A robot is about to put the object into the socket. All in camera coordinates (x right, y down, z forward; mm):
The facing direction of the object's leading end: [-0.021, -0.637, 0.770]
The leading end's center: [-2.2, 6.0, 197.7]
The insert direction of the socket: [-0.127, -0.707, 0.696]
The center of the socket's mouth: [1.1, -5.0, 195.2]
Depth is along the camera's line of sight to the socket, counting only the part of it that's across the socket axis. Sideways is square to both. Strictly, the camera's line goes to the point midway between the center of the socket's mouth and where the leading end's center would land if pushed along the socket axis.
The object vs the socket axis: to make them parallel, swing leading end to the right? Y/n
no

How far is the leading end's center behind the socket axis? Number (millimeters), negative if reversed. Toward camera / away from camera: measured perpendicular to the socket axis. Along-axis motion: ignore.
+8.9

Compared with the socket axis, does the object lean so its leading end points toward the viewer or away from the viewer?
away

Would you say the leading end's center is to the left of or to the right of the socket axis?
left
